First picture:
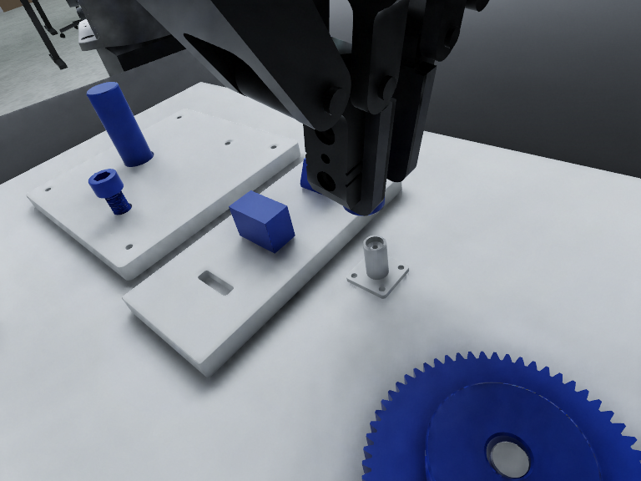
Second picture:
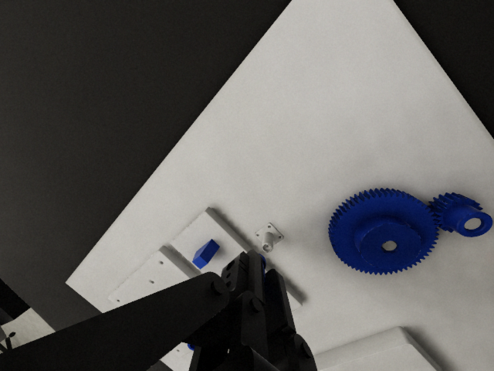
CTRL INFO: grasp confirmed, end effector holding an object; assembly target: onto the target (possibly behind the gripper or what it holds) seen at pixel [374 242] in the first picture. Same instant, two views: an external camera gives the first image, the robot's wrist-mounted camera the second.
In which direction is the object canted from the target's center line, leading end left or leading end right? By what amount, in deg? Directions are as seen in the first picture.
left, 3.0°
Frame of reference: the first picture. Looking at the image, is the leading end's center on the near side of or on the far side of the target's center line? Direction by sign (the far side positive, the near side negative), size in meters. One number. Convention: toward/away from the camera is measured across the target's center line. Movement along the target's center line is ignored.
0.006
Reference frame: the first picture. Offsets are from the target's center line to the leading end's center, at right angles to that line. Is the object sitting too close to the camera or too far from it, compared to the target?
Too far
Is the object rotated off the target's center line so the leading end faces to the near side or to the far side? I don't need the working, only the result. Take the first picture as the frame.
far side
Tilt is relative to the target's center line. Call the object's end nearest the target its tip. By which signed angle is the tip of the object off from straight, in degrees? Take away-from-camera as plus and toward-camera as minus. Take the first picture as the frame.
+4.5°
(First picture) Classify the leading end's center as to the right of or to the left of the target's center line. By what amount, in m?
left, 0.002 m
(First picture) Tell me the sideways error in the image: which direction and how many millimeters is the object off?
Left, 2 mm
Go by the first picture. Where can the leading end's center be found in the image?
(363, 202)
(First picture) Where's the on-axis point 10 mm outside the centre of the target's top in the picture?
(372, 220)
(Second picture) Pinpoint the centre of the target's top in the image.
(267, 248)
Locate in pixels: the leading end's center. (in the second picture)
(255, 261)
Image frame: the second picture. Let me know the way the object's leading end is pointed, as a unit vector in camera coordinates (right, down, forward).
[0.11, -0.30, 0.95]
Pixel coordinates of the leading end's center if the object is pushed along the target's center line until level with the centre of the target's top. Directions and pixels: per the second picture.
(258, 248)
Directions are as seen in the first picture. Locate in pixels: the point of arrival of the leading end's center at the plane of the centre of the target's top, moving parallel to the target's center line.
(366, 231)
